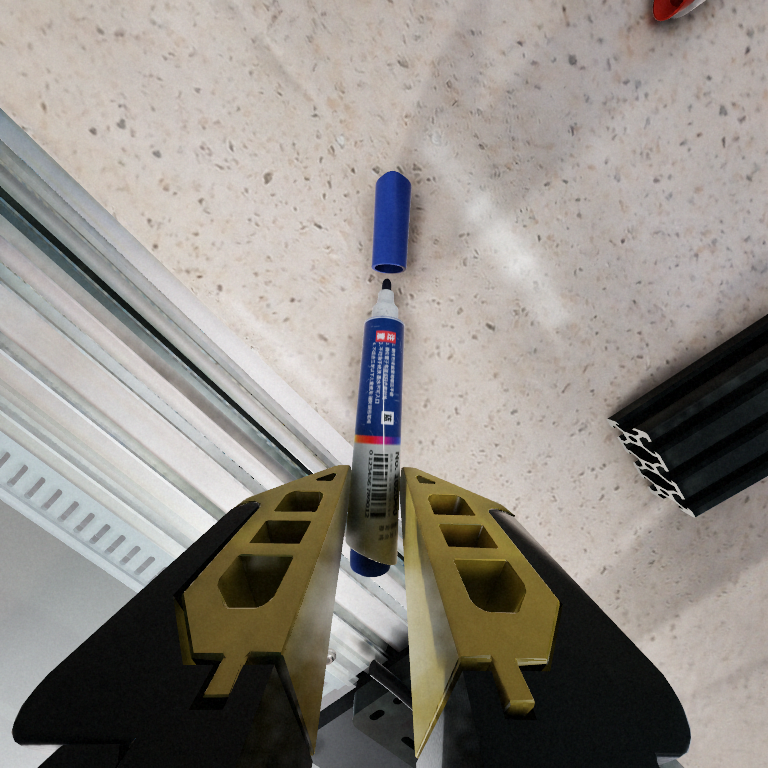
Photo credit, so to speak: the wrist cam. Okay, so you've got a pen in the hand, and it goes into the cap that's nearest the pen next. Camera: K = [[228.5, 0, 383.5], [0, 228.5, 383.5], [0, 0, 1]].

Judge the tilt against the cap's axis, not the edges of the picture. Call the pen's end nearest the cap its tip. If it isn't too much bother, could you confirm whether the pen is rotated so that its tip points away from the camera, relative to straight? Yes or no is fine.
Yes

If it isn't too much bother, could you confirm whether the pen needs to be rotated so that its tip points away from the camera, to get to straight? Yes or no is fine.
No

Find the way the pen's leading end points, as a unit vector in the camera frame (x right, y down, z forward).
[0.05, -0.98, 0.20]

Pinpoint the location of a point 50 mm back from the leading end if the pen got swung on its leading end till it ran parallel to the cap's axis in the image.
(381, 382)

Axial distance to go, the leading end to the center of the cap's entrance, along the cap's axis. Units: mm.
2.7 mm

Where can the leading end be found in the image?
(387, 279)

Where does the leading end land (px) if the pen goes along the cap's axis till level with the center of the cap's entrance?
(387, 273)

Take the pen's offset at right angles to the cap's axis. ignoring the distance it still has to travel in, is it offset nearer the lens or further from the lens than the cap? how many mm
further from the lens, 6.4 mm

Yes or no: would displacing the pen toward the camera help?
Yes

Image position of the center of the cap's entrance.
(388, 269)

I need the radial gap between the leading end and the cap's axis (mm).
6.5 mm
